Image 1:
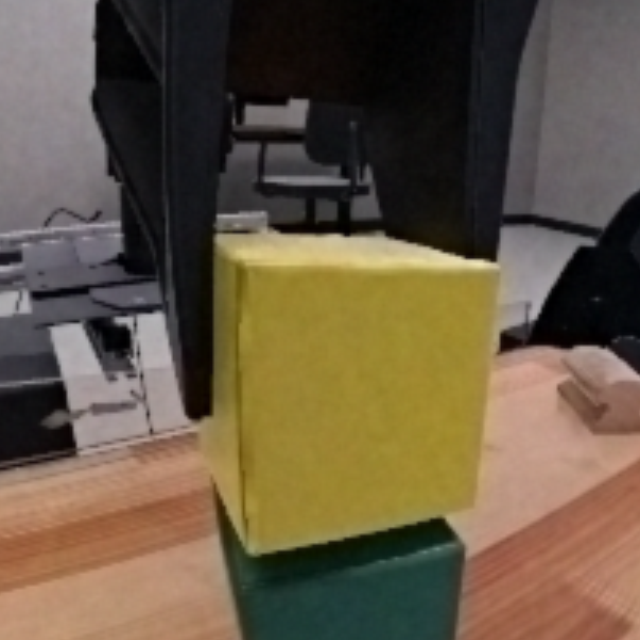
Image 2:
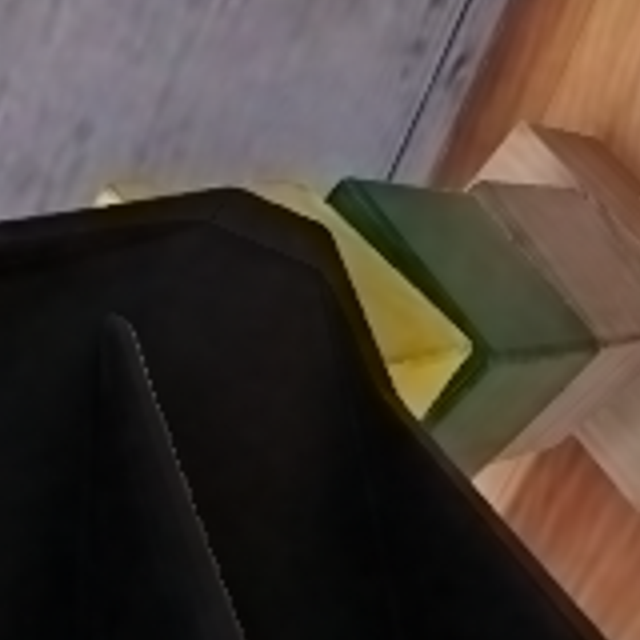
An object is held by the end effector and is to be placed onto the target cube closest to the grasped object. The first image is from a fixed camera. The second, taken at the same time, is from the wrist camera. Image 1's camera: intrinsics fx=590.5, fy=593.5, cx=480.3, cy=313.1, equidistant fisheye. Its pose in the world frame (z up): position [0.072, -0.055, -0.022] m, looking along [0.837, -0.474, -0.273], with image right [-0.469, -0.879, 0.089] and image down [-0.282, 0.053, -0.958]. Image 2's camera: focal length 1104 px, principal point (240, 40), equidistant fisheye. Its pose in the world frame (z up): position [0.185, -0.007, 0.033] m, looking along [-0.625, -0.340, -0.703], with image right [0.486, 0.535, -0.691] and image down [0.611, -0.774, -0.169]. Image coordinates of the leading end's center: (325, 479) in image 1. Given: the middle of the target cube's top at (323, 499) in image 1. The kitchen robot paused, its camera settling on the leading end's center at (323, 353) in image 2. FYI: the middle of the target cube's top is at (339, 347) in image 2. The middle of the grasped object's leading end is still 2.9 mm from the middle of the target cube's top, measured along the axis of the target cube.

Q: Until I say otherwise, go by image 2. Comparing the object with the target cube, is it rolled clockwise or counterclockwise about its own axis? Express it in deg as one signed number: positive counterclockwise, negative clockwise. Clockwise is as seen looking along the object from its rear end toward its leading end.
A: 7

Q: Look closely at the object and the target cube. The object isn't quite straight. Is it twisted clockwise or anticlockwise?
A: anticlockwise

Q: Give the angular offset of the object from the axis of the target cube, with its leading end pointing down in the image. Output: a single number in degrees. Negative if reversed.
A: -5

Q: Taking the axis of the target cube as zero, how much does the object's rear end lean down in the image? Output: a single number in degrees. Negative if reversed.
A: 5
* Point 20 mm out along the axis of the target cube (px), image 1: (320, 356)
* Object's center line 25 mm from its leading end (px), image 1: (330, 286)
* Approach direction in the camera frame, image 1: [-0.09, 0.96, 0.27]
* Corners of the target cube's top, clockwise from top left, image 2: (341, 169), (494, 361), (335, 521), (212, 332)
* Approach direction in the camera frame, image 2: [0.69, 0.17, 0.70]
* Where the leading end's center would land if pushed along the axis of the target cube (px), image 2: (339, 352)
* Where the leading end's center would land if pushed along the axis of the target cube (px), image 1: (326, 497)
